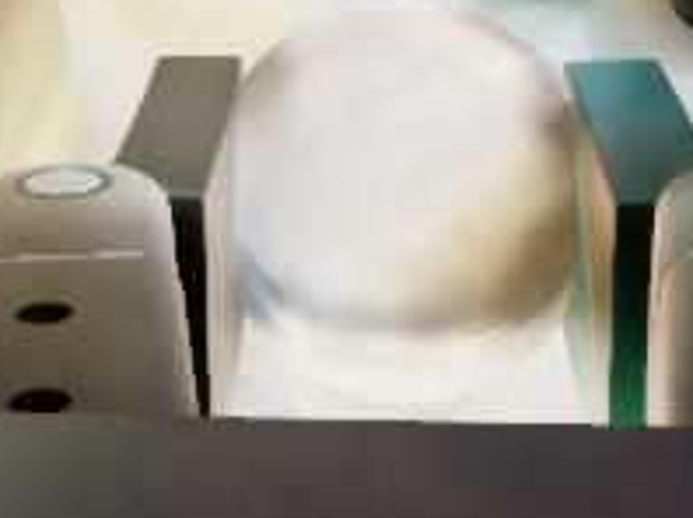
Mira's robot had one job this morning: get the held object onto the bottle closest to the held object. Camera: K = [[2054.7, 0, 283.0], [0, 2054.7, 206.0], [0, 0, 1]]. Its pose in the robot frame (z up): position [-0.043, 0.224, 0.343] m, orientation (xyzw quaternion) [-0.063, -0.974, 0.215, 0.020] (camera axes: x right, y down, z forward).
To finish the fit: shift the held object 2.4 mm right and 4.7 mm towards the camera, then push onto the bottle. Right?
Not yet. Swing the held object's tail end 2° right and 5° away from the camera, pivoting on its bottom. Then make that move, and push it straight on.

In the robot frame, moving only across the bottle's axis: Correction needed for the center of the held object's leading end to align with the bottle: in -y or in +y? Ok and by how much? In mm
5.2 mm +y

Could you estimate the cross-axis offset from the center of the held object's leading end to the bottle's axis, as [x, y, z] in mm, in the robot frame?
[-0.8, 5.2, 0.0]

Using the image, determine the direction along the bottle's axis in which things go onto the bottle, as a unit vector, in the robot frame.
[0.00, 0.00, -1.00]

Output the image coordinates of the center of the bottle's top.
(420, 309)

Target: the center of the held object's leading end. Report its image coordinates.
(402, 234)

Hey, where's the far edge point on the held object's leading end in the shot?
(431, 72)

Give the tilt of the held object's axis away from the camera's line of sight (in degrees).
20

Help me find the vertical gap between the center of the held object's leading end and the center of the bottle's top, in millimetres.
3.2

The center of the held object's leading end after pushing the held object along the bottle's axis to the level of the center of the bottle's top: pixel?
(400, 251)

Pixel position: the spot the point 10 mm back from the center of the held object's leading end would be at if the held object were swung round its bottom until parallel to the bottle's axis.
(411, 179)

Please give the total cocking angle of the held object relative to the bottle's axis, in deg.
5
